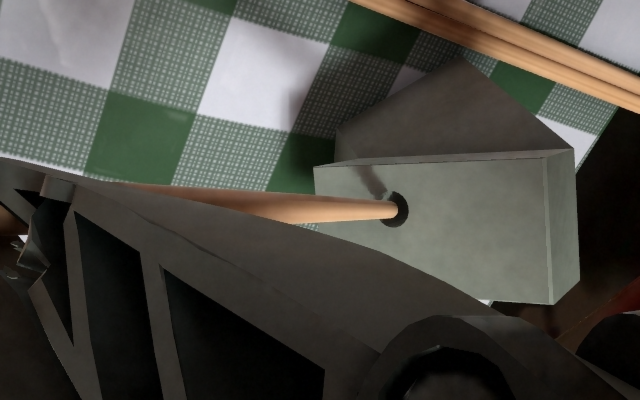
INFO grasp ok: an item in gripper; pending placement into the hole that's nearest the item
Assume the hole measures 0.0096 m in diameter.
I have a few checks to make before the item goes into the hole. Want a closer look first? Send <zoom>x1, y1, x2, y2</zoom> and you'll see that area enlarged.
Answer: <zoom>320, 140, 420, 240</zoom>
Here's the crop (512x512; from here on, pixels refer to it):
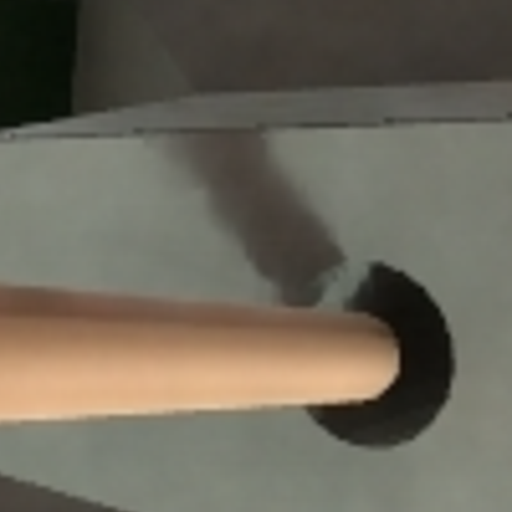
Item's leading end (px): (365, 357)
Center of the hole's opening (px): (368, 355)
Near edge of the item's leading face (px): (405, 345)
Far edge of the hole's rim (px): (289, 380)
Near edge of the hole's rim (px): (449, 328)
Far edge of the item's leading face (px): (326, 368)
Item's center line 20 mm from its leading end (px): (211, 355)
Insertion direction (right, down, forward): [0.54, -0.14, 0.83]
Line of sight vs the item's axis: 20.4 degrees
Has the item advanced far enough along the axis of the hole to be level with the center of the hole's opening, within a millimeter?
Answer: Yes
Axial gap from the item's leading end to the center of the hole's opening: 0.8 mm
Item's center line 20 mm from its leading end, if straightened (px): (164, 422)
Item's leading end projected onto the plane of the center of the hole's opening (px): (372, 354)
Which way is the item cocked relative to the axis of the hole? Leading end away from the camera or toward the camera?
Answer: Away
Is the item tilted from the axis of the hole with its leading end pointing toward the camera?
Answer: No
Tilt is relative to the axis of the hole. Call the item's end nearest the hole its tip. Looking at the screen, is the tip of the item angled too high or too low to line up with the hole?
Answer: Too low
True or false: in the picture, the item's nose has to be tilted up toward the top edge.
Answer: True
